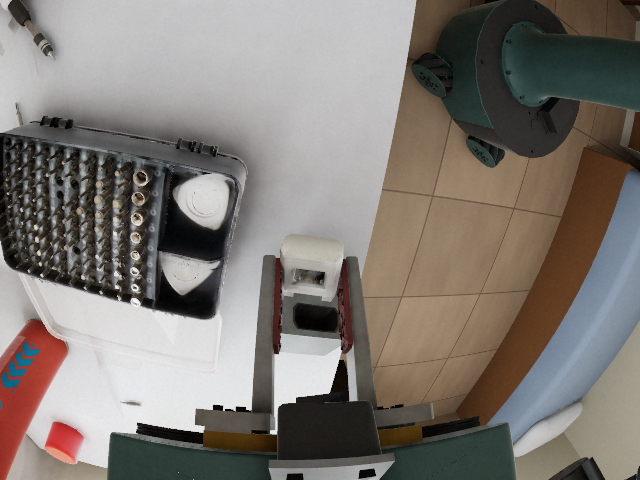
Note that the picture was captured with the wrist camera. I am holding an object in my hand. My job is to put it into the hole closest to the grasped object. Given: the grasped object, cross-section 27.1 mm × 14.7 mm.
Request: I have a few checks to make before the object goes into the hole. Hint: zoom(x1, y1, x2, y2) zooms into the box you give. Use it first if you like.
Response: zoom(180, 190, 350, 360)
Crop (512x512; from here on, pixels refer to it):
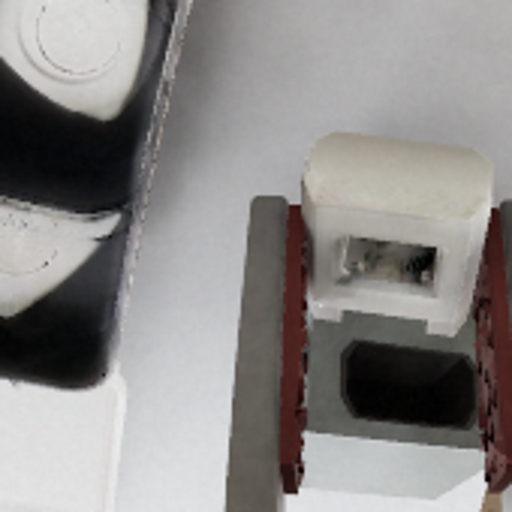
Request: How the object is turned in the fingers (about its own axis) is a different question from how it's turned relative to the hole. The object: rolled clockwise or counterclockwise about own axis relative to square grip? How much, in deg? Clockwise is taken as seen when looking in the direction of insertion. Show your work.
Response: Across its leading end, its midline runs from (310, 293) to (464, 313)
Square in the fingers, that would run from (309, 303) to (464, 303)
So it's rolled about 9° clockwise
=> 9 degrees clockwise
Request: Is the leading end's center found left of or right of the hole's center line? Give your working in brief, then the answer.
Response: Leading end at (387, 303), hole at (412, 385)
Gap along the axis ≈ 37.5 mm
Pushed straight in, it lands at (328, 377)
Its miss has a component of 84.5 px left
Scale that way ≈ 4.69 px/mm
Offset = 84.5 / 4.69 = 18.0 mm
=> Left
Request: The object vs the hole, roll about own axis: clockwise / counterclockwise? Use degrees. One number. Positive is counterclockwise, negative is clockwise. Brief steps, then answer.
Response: Across its leading end, its midline runs from (310, 293) to (464, 313)
Matched to the hole, that would run from (309, 302) to (464, 304)
So it's rolled about 8° clockwise
=> -8
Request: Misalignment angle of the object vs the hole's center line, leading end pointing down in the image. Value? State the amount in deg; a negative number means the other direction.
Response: 8
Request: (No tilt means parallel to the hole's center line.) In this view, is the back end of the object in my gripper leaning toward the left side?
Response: Yes
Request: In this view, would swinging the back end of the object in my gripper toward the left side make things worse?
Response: Yes
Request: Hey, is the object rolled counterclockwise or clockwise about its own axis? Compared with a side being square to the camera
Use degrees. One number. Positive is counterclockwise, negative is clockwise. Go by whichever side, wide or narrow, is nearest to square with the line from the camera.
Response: -3
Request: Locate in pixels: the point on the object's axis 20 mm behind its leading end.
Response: (393, 230)
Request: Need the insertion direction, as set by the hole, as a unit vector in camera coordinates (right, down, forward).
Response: [-0.35, 0.54, 0.77]
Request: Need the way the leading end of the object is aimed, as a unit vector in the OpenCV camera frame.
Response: [-0.07, 0.68, 0.73]
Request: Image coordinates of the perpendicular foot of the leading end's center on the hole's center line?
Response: (485, 315)
